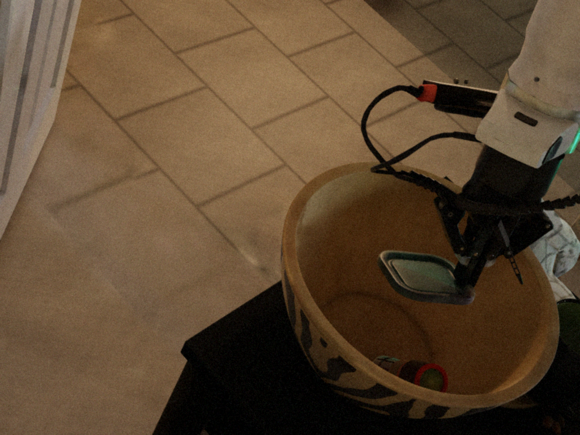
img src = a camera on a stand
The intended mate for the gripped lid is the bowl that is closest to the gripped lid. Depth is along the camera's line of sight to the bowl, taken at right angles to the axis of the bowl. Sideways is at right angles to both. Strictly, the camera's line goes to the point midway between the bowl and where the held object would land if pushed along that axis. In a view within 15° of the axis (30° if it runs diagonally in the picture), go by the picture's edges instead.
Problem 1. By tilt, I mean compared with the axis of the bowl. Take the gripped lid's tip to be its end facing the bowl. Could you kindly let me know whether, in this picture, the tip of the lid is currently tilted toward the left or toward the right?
The tip is tilted toward the right.
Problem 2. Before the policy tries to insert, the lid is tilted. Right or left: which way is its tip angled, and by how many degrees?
Right, 15 degrees
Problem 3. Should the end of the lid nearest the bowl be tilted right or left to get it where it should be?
left
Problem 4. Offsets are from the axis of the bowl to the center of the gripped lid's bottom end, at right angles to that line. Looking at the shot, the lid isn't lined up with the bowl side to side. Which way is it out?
Right
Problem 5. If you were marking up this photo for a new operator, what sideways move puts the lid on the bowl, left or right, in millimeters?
Left, 3.1 mm
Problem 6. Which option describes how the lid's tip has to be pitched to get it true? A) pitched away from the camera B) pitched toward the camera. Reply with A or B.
A
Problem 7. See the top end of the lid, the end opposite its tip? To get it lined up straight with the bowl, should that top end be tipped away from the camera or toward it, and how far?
Toward the camera, 17 degrees.
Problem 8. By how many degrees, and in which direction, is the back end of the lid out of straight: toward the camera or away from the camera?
17°, away from the camera
